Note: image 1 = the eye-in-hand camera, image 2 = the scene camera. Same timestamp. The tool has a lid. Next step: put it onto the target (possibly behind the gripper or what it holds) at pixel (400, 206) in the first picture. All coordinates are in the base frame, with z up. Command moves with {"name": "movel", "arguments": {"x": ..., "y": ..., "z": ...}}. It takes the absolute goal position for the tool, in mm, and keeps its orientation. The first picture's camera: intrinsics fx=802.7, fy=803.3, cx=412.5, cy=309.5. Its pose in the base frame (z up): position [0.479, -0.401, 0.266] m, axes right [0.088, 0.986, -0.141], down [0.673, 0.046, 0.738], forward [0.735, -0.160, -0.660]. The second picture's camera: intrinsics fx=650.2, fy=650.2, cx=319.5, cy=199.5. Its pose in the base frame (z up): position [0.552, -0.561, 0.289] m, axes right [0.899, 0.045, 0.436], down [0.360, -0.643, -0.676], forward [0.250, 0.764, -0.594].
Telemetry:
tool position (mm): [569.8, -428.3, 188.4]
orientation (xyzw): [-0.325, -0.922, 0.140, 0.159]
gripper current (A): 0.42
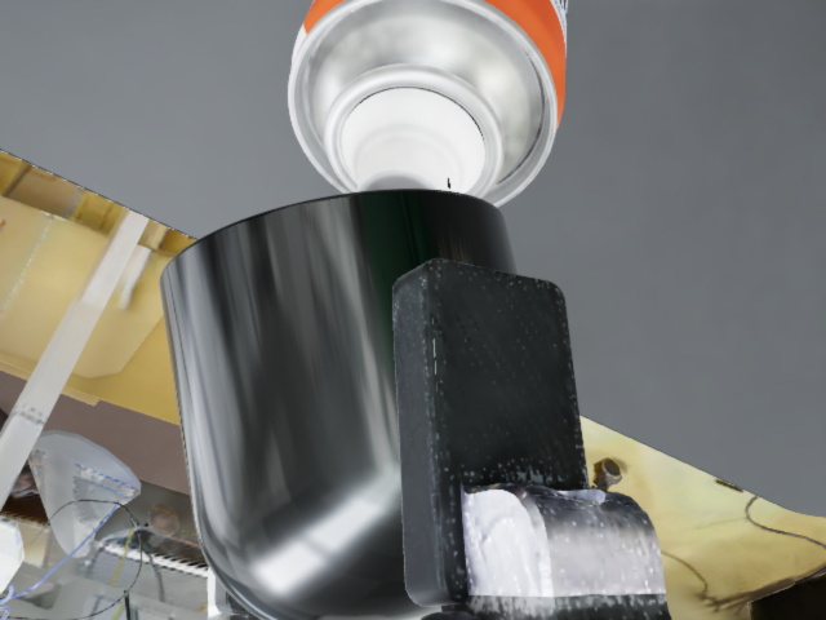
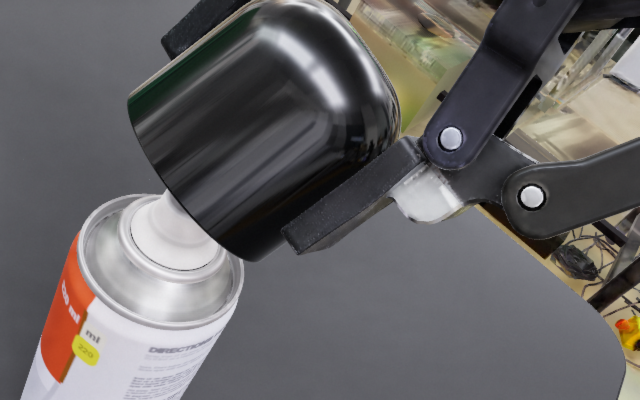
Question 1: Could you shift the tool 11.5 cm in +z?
{"name": "movel", "arguments": {"x": 569.8, "y": -428.3, "z": 303.4}}

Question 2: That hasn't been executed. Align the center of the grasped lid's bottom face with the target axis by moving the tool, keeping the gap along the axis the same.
{"name": "movel", "arguments": {"x": 571.0, "y": -421.0, "z": 188.4}}
